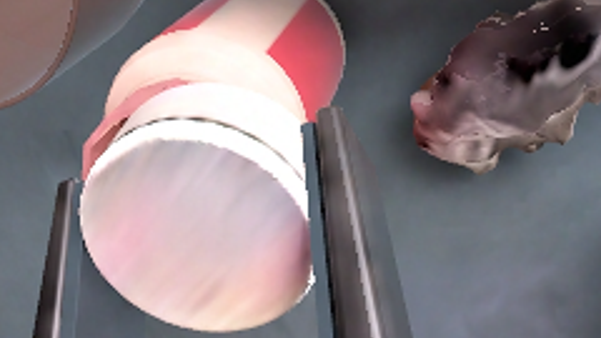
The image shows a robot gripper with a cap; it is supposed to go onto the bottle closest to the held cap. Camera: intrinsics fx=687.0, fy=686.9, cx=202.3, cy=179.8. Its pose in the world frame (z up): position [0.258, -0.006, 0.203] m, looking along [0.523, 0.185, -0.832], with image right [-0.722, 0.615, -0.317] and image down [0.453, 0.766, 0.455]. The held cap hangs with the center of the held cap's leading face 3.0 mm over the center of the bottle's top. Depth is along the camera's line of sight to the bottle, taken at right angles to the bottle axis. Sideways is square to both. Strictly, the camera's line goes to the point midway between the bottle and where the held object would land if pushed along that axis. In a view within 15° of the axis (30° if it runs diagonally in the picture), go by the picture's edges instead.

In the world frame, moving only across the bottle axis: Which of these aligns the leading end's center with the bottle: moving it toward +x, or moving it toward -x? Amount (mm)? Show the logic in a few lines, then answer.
Move to the right ≈ -8.5 mm, along [-0.31, 0.95, 0.00]
Move further from the camera ≈ 11.2 mm, along [0.95, 0.31, 0.00]
x: -8.5 × -0.31 + 11.2 × 0.95 = 13.3 mm
Answer: 13.3 mm +x

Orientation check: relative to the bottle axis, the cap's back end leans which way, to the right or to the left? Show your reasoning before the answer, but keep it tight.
Leading end at (219, 182)
10 mm back along its center line: (207, 211)
If it were straight, that would be at (202, 208)
The difference has a component of 6.0 px to the right
At about 5.73 px/mm, that's 6.0 / 5.73 = 1.0 mm
Its back end leans asin(1.0 / 10) = 6° that way, so its leading end points to the left
Answer: right

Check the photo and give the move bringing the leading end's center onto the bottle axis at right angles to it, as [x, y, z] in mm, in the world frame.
[13.3, -4.6, 0.0]

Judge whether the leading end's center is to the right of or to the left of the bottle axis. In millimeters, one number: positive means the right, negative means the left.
8.5

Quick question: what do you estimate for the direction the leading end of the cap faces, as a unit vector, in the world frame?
[0.03, -0.10, -0.99]

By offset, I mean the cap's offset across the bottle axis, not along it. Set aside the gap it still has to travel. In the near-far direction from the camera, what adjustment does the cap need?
Move it farther from the camera.

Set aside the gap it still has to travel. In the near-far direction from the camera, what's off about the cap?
It's too near the camera.

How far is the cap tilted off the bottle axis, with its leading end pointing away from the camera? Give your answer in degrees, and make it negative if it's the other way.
0

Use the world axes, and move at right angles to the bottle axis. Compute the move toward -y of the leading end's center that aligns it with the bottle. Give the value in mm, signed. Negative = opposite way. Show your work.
Move to the right ≈ -8.5 mm, along [-0.31, 0.95, 0.00]
Move further from the camera ≈ 11.2 mm, along [0.95, 0.31, 0.00]
y: -8.5 × 0.95 + 11.2 × 0.31 = -4.6 mm
Answer: 4.6

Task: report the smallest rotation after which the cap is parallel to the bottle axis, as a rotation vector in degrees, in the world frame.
[6, 2, 0]

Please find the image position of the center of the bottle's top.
(160, 187)

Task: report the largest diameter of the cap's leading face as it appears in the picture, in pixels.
221

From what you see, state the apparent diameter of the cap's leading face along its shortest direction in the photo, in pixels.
182

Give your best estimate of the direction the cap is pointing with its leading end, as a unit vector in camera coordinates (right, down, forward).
[0.23, -0.52, 0.82]

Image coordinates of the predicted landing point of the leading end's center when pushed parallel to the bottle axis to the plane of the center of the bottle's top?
(224, 175)

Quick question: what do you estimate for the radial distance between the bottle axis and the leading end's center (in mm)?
14.0
